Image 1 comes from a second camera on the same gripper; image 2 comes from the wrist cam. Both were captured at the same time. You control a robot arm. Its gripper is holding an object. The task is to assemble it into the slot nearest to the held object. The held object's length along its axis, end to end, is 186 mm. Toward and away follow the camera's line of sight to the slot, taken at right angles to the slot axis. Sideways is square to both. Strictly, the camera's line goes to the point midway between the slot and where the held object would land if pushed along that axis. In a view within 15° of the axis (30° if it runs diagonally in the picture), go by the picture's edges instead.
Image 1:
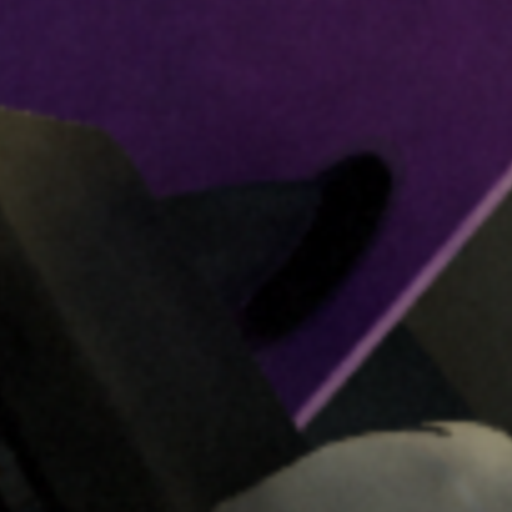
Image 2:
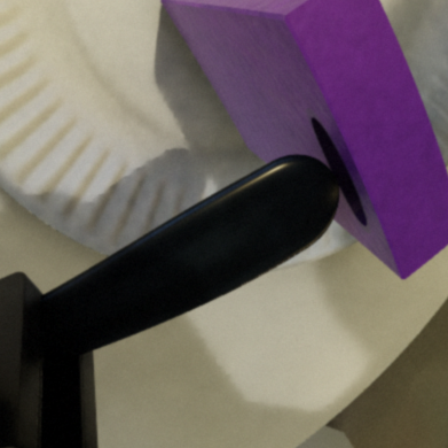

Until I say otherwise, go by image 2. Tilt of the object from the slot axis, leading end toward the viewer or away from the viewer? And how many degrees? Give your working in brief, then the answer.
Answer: Leading end at (334,178)
50 mm back along its center line: (99,310)
If it were straight, that would be at (107,326)
The difference has a component of 1.0 px away from the viewer
At about 1.18 px/mm, that's 1.0 / 1.18 = 0.8 mm
Its rear end leans asin(0.8 / 50) = 1° that way, so its leading end points toward the viewer
So: toward, 1°
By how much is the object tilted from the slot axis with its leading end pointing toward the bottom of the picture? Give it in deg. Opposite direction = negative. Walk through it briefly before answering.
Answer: Leading end at (334,178)
50 mm back along its center line: (99,310)
If it were straight, that would be at (107,326)
The difference has a component of 18.3 px toward the top of the picture
At about 5.28 px/mm, that's 18.3 / 5.28 = 3.5 mm
Its rear end leans asin(3.5 / 50) = 4° that way, so its leading end points toward the bottom of the picture
So: 4
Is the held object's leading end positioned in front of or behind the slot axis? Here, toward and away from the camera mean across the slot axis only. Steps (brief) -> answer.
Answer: Image 2: leading end at (334,178), slot at (341,174)
Image 1: leading end at (274,257), slot at (296,259)
Let g be the gap along the axis, d the offset away from image 2's camera, and s the offset downward in image 2
s ≈ -0.1 mm
In image 2 it looks 1.4 mm out along the axis: 0.97 g + 0.25 d = 1.4
In image 1 it looks 1.7 mm out along the axis: 0.32 g + 0.79 d + 0.52 s = 1.7
Solving: g = 1.0 mm, d = 1.8 mm
So: behind
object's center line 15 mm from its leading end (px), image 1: (221,267)
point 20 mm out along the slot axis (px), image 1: (227,291)
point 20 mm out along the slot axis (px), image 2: (251,237)
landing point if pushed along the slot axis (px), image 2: (338,175)
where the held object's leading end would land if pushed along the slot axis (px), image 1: (277,255)
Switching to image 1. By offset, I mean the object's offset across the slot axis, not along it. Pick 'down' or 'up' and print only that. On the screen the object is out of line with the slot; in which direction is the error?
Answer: up
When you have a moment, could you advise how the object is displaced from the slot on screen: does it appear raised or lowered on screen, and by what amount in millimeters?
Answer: Raised, 1.1 mm
